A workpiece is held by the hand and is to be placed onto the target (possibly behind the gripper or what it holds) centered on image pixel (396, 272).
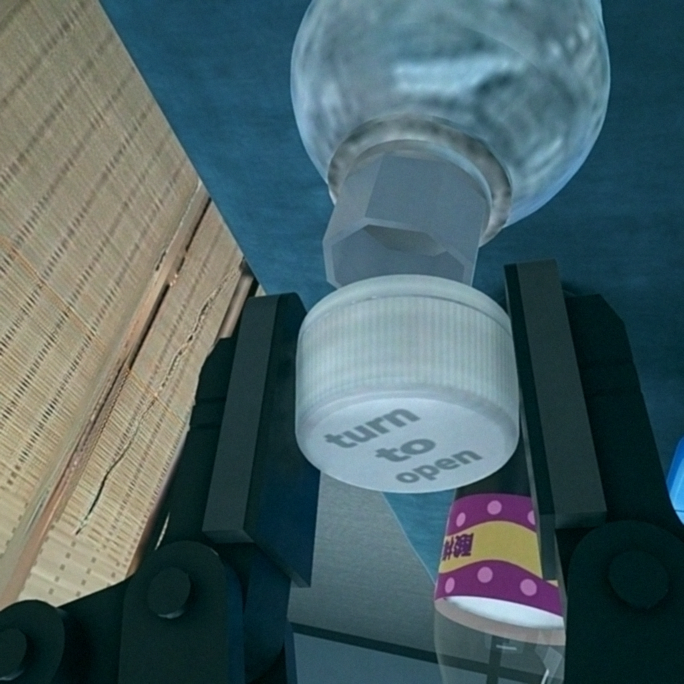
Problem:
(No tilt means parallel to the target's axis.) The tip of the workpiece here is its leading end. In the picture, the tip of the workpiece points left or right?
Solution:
left
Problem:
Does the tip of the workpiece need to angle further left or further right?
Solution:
Further right
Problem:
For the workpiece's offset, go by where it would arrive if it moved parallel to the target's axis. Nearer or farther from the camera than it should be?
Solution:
nearer
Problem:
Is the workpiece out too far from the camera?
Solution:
No
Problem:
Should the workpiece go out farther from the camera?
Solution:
Yes
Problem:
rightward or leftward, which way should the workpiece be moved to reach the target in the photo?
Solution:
leftward
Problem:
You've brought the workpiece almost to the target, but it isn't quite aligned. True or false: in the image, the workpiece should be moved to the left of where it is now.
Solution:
True
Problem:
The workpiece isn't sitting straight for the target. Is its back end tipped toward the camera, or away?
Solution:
Toward
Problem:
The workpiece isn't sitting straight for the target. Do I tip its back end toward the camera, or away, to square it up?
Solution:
Away
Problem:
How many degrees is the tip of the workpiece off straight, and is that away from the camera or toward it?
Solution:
5°, away from the camera
